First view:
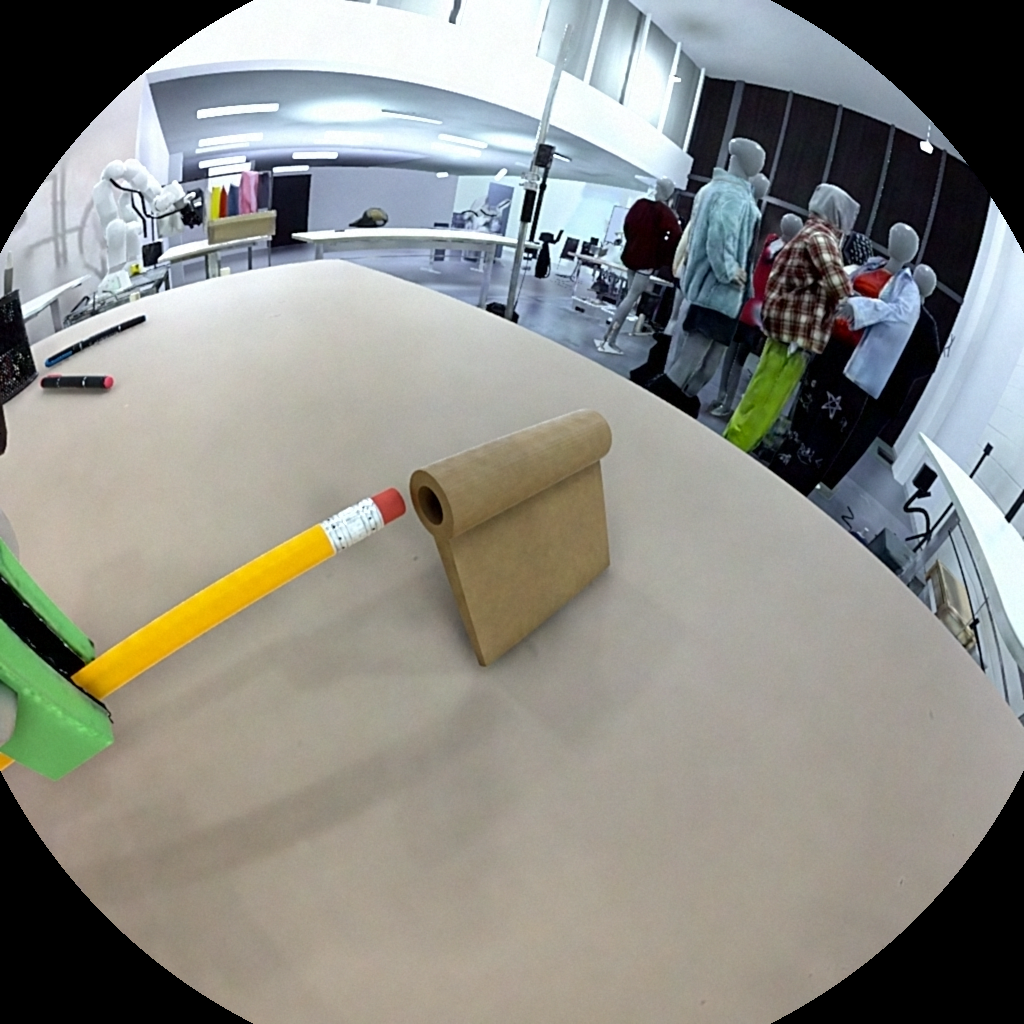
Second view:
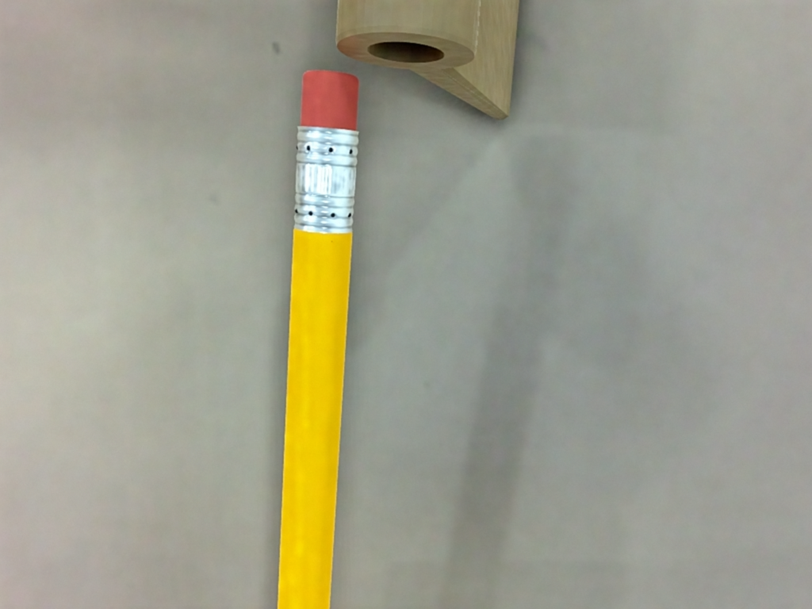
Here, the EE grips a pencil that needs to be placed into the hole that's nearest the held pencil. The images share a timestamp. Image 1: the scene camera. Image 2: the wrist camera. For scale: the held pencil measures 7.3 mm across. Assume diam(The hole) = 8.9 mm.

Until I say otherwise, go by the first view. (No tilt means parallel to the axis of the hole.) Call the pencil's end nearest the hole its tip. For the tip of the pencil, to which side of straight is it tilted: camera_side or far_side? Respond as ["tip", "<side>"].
["tip", "camera_side"]
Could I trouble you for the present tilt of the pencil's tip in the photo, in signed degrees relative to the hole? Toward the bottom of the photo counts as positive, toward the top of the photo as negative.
-4°
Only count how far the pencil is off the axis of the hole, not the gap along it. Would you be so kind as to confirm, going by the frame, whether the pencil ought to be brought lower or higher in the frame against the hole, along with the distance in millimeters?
Lower, 3.8 mm
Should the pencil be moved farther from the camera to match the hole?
No
